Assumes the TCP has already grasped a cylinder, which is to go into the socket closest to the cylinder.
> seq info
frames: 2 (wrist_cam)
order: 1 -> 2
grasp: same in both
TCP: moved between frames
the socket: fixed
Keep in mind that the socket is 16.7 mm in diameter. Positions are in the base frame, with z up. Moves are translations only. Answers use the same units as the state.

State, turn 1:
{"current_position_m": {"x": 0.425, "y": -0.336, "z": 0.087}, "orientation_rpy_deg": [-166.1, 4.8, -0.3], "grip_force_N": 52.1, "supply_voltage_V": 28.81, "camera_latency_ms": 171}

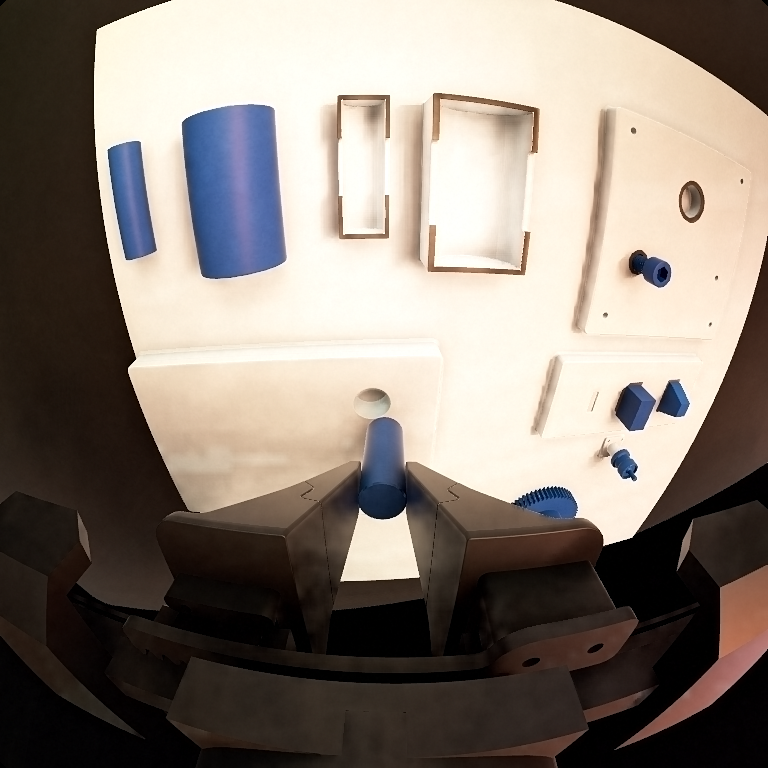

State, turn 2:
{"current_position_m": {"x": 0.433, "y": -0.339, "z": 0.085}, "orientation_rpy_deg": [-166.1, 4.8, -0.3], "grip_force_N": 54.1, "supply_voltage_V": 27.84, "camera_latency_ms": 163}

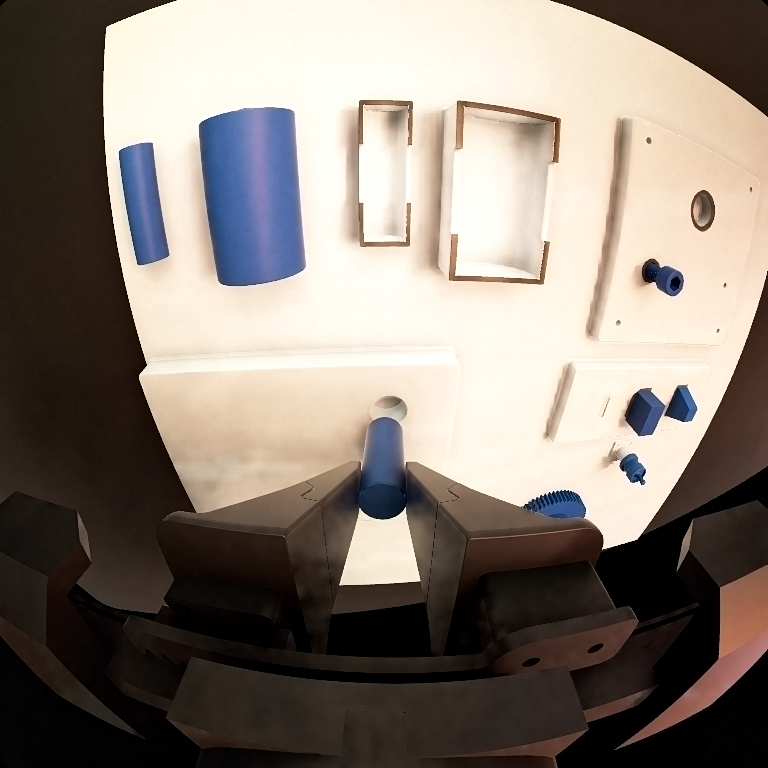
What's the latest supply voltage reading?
27.84 V
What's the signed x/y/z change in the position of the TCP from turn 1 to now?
{"x": 0.008, "y": -0.003, "z": -0.002}
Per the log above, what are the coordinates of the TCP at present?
{"x": 0.433, "y": -0.339, "z": 0.085}
